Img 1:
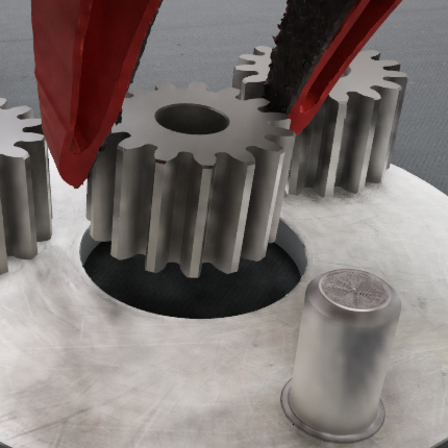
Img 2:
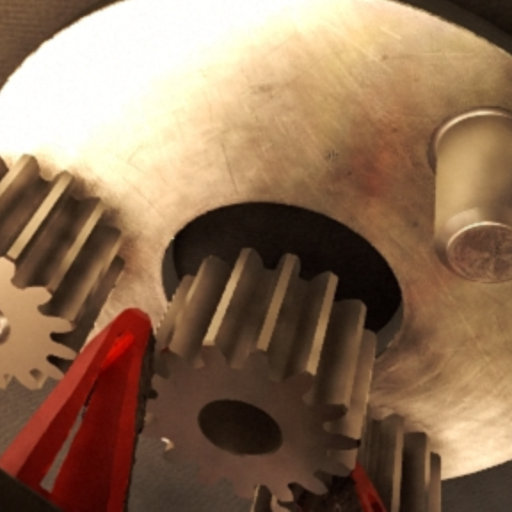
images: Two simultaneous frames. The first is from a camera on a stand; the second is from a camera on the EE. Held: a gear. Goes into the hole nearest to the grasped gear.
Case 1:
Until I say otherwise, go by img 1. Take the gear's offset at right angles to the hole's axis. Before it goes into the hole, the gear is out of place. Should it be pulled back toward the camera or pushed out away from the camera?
Pulled back
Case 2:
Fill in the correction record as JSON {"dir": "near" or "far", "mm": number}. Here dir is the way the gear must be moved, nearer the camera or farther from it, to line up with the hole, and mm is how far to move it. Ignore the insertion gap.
{"dir": "near", "mm": 1.5}
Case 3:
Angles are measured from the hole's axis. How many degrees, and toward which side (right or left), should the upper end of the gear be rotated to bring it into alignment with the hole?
3.6° to the left
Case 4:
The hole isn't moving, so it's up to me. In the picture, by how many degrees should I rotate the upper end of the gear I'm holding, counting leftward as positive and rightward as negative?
3.6°
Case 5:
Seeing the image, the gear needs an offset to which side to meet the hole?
The right
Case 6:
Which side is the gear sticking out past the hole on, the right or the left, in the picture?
left
